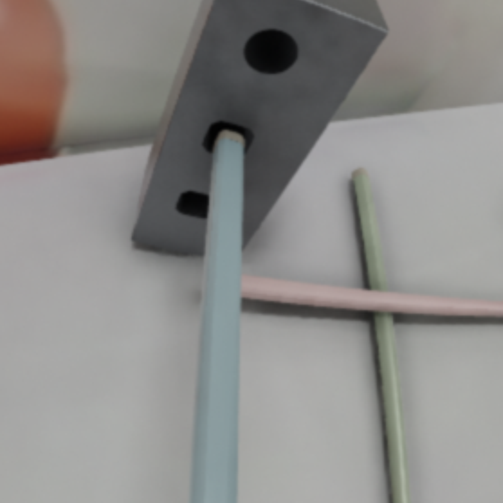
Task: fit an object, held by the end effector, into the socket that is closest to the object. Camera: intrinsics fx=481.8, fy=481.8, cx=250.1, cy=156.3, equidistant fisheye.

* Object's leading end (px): [229, 140]
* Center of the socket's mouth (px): [228, 140]
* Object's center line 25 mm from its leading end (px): [225, 205]
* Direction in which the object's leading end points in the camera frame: [0.00, -0.60, 0.80]
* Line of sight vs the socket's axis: 45°
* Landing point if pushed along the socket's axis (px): [229, 127]
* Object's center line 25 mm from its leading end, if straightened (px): [224, 218]
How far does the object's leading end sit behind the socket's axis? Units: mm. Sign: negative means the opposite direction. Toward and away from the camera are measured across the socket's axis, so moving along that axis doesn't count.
-4.8
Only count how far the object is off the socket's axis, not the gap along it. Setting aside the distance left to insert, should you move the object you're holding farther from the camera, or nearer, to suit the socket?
Farther
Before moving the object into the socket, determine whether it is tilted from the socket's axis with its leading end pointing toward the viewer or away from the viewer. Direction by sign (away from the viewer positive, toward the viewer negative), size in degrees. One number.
10
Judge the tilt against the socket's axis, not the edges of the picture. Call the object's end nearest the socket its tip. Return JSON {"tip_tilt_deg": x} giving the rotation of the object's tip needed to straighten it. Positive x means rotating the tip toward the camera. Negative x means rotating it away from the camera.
{"tip_tilt_deg": 10}
